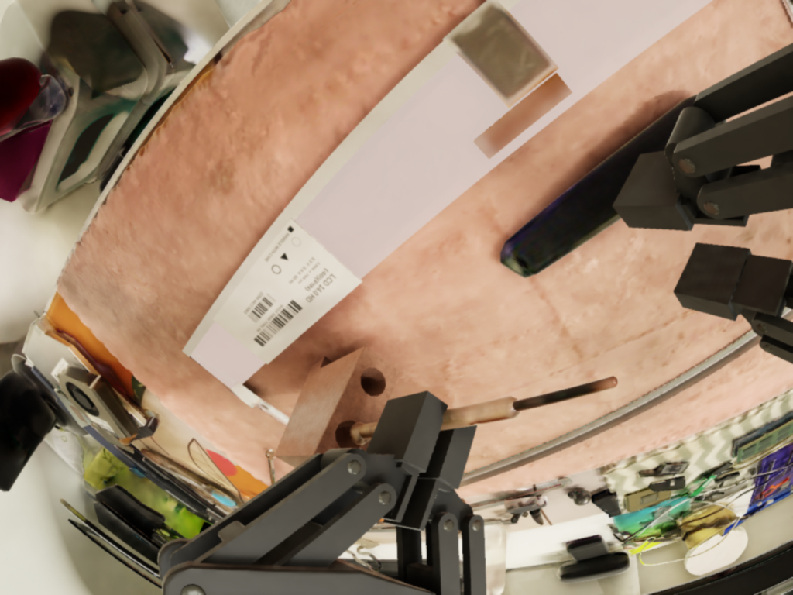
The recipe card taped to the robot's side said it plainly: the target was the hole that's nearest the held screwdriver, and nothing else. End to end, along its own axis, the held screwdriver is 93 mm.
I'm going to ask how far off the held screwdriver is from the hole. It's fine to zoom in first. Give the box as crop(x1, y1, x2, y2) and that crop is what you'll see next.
crop(300, 390, 400, 490)
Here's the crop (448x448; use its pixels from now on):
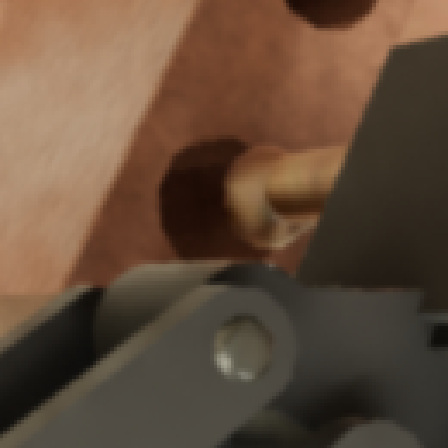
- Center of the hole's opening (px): x=222, y=206
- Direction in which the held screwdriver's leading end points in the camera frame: [-0.58, 0.35, 0.73]
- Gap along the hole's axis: 1.0 mm
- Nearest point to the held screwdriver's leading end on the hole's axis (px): x=228, y=205
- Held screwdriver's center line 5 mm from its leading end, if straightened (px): x=294, y=193
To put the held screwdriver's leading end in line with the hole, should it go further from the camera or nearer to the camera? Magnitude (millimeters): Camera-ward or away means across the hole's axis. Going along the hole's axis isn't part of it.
3.1 mm nearer
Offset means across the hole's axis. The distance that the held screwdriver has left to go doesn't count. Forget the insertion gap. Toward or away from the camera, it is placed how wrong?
Too far away from the camera
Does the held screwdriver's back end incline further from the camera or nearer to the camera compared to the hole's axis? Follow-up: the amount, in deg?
0.2 degrees nearer
